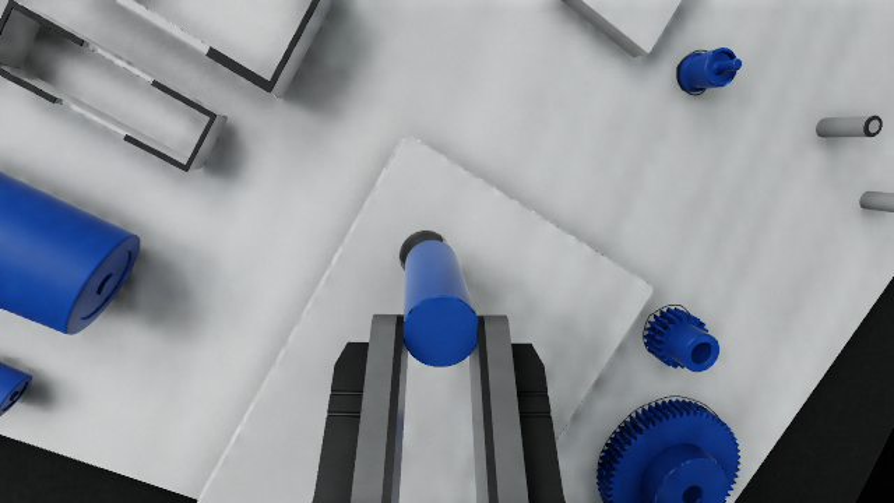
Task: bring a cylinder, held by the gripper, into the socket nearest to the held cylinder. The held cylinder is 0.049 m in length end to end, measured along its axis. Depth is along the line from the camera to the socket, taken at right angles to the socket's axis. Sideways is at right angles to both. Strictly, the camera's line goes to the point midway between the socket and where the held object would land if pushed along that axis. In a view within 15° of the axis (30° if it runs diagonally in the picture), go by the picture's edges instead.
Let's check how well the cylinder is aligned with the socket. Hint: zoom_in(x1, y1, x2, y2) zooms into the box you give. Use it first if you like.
zoom_in(360, 190, 540, 370)
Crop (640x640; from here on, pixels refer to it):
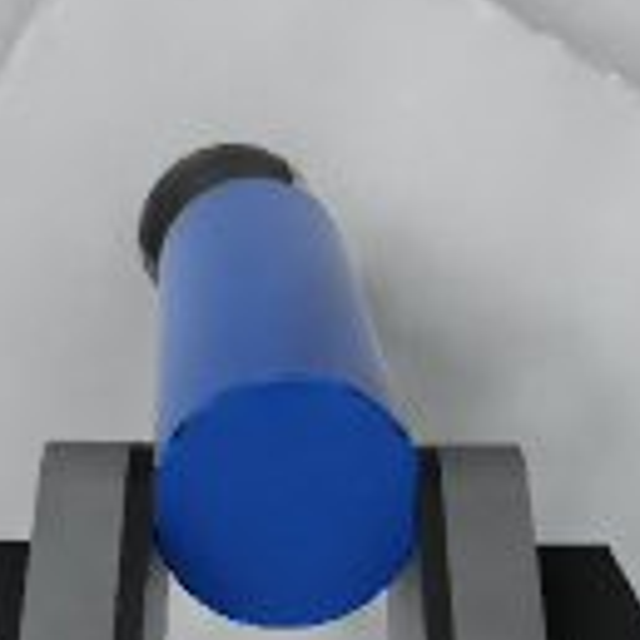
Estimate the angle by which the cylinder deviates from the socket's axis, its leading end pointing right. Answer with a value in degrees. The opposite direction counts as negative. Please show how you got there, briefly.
Leading end at (253, 266)
30 mm back along its center line: (271, 390)
If it were straight, that would be at (320, 375)
The difference has a component of 49.4 px left
At about 14.6 px/mm, that's 49.4 / 14.6 = 3.4 mm
Its tail end leans asin(3.4 / 30) = 7° that way, so its leading end points right
So: 7
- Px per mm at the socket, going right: 10.8
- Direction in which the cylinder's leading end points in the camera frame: [-0.07, -0.25, 0.96]
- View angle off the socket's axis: 16°
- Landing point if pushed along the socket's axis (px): (233, 234)
